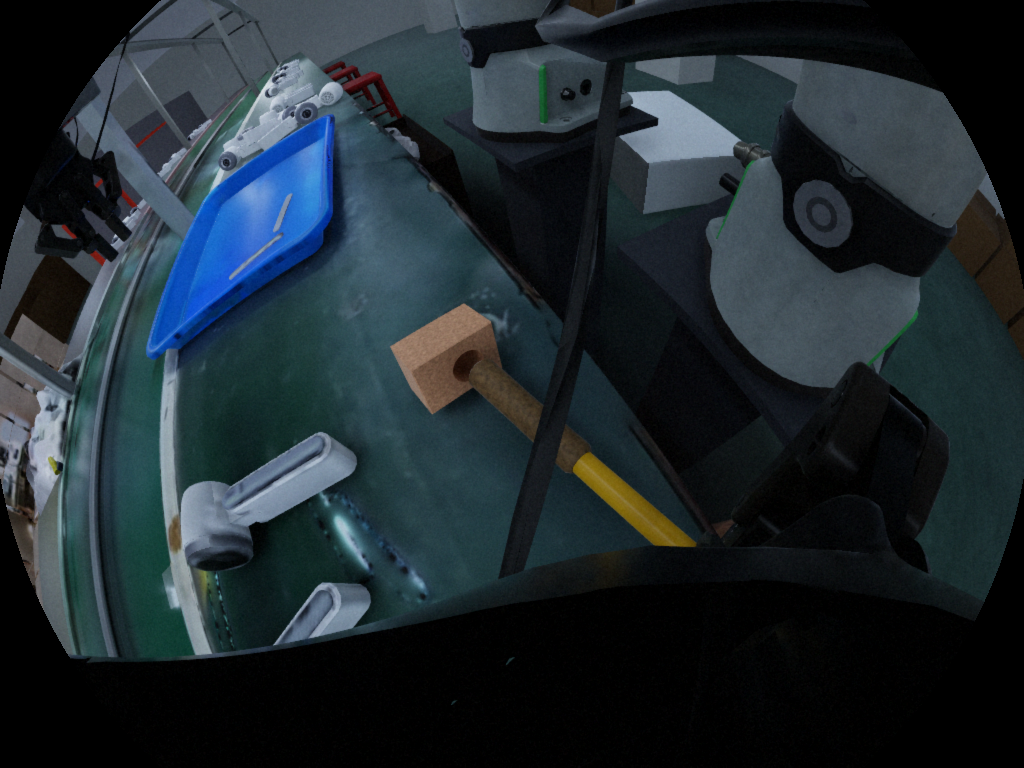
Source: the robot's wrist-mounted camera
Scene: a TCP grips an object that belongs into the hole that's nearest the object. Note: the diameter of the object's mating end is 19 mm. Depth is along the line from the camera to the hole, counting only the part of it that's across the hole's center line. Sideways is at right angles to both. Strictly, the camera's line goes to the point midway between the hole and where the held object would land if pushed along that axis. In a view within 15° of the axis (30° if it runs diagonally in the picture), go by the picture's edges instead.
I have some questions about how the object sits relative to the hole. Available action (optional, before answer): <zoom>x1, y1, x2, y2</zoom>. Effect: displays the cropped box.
<zoom>430, 320, 580, 470</zoom>
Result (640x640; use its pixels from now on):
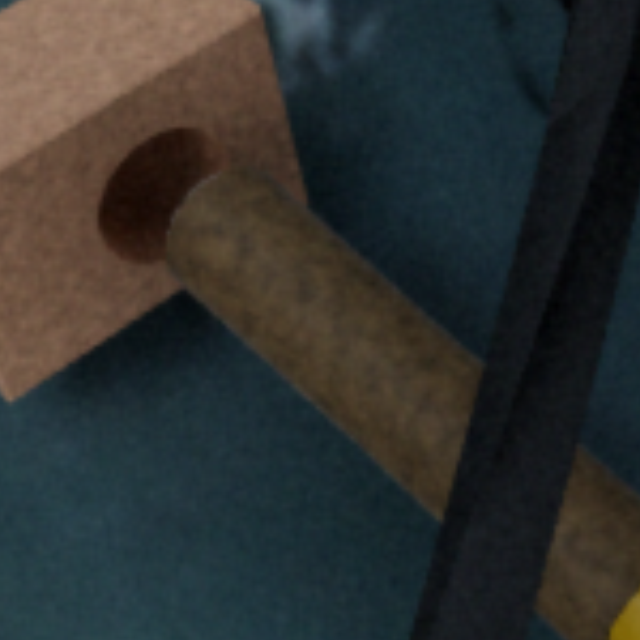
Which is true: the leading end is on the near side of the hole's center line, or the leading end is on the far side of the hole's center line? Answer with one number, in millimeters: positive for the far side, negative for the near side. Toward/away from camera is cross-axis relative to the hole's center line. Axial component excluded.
0.5
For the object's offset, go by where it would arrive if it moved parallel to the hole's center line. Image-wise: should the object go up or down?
Down
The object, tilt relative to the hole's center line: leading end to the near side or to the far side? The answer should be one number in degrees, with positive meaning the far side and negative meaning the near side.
-1
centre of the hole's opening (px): (165, 196)
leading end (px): (212, 218)
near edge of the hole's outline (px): (123, 159)
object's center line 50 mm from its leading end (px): (452, 429)
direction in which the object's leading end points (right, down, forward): [-0.62, -0.52, 0.59]
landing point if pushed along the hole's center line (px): (177, 187)
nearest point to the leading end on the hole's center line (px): (200, 227)
